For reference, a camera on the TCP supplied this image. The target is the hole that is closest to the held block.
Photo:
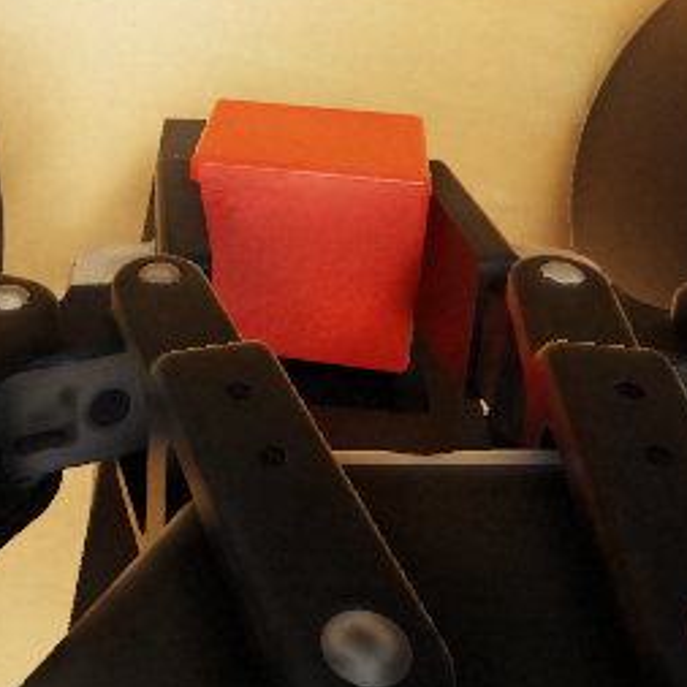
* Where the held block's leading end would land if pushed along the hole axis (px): [297, 338]
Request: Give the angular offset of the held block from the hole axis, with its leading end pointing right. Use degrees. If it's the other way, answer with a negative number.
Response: 1
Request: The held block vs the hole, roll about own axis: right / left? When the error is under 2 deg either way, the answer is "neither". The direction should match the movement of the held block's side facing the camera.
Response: Left
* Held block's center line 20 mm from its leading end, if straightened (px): [308, 221]
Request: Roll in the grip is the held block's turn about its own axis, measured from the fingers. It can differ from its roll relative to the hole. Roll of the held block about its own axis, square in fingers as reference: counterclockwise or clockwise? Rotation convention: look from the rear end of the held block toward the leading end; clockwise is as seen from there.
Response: Clockwise
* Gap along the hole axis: 5 mm
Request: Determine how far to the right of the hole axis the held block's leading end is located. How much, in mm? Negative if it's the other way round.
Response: 0
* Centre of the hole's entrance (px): [298, 341]
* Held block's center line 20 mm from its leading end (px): [307, 217]
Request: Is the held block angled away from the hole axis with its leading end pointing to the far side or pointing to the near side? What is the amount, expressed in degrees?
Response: 4 deg to the near side
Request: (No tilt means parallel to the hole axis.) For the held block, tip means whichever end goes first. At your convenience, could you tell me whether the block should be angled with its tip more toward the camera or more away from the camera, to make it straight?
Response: Away
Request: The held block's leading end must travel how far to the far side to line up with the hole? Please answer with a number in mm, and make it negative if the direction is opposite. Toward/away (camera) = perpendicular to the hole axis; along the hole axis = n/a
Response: -1
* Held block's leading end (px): [299, 316]
